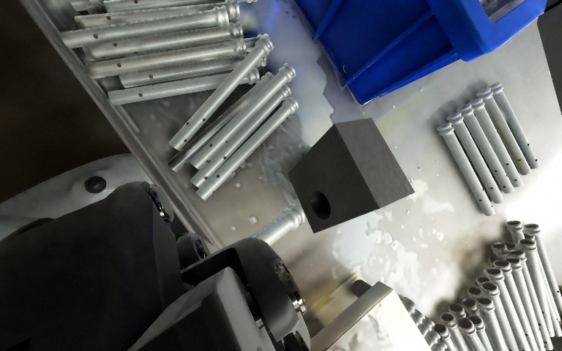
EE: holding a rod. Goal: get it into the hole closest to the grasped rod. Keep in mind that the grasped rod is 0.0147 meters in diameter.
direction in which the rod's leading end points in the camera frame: [0.70, -0.39, 0.60]
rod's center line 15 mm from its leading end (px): [280, 225]

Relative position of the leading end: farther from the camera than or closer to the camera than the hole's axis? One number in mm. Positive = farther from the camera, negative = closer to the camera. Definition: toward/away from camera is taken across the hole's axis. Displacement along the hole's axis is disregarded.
0.0

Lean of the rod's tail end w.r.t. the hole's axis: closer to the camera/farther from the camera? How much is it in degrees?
6 degrees closer

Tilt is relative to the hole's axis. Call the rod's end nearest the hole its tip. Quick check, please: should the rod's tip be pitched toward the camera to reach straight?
Yes
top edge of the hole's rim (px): [314, 191]
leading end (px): [297, 213]
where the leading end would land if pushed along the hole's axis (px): [319, 204]
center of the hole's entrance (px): [320, 205]
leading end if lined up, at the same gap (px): [297, 213]
